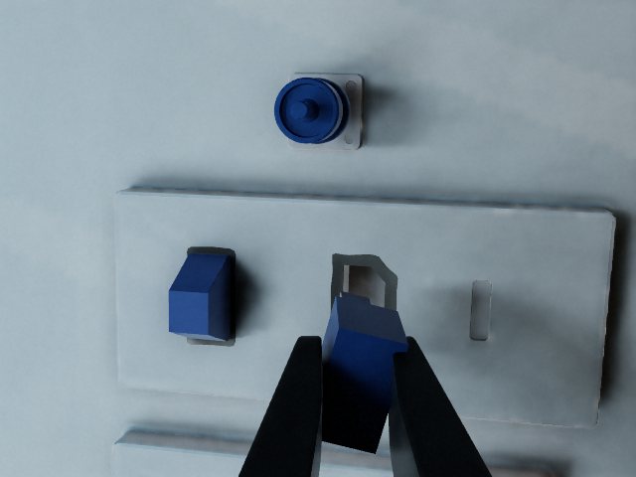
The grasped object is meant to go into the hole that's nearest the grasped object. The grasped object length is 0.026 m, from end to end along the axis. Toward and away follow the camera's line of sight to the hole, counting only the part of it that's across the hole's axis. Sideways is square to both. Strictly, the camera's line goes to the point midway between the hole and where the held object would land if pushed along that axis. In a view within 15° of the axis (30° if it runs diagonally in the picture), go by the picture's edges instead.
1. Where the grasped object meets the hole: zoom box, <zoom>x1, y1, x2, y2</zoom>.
<zoom>230, 190, 460, 420</zoom>
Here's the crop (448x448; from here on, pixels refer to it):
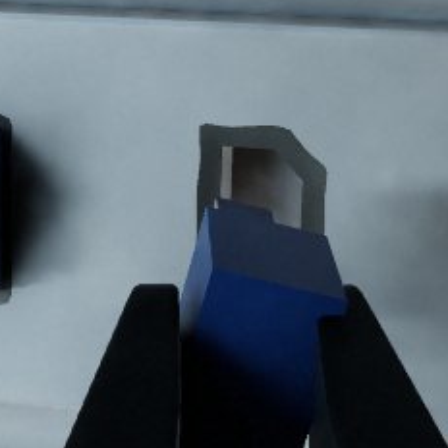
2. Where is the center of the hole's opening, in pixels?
(259, 222)
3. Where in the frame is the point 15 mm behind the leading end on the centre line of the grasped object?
(238, 338)
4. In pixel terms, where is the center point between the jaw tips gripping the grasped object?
(228, 314)
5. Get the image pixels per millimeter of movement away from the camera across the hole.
8.0
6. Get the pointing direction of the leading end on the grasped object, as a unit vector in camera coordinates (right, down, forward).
[0.00, -0.26, 0.97]
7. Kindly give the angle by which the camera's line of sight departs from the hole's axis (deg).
15
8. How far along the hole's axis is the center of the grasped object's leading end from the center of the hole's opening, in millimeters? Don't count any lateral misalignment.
24.1 mm
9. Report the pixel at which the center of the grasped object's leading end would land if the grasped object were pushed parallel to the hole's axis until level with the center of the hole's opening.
(258, 222)
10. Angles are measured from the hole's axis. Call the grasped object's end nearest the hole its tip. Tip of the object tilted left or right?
Left
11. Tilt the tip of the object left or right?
Right
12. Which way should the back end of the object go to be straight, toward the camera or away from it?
Toward the camera, by 2°.
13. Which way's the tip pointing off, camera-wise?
Toward the camera.
